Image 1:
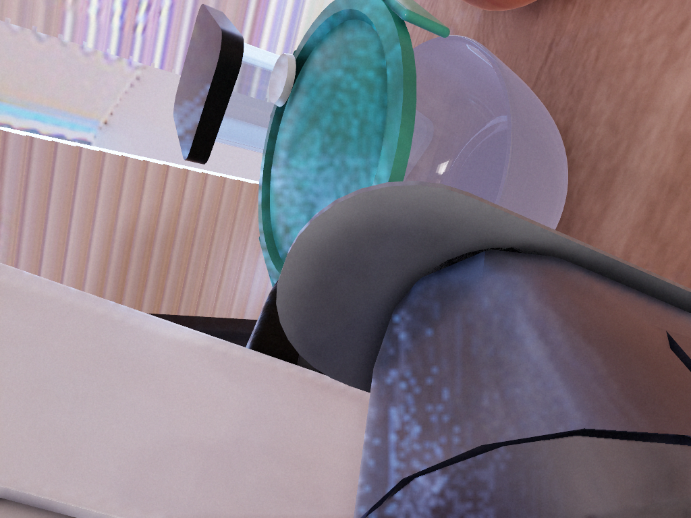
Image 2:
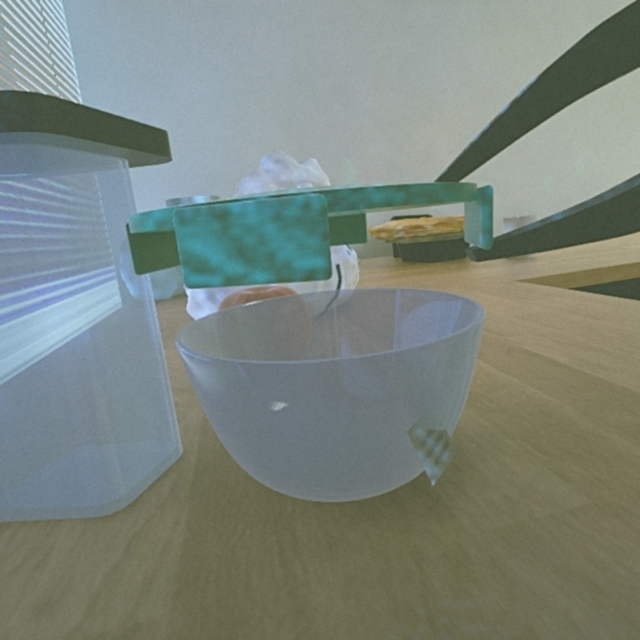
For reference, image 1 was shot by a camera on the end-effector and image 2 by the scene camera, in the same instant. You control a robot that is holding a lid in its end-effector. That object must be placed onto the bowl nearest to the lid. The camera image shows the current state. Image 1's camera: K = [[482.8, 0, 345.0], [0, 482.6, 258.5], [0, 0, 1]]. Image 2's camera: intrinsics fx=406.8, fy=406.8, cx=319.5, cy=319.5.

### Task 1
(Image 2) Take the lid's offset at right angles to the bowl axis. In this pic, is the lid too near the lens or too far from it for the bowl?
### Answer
Too near
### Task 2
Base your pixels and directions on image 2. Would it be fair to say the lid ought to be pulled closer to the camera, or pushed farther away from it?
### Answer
pushed
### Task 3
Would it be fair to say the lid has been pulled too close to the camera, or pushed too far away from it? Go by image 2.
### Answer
pulled
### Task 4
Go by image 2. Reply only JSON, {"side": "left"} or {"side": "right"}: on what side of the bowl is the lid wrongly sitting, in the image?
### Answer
{"side": "left"}
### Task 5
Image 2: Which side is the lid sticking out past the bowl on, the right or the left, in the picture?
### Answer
left
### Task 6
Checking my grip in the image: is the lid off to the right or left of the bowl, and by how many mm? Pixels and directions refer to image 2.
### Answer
Left, 6 mm
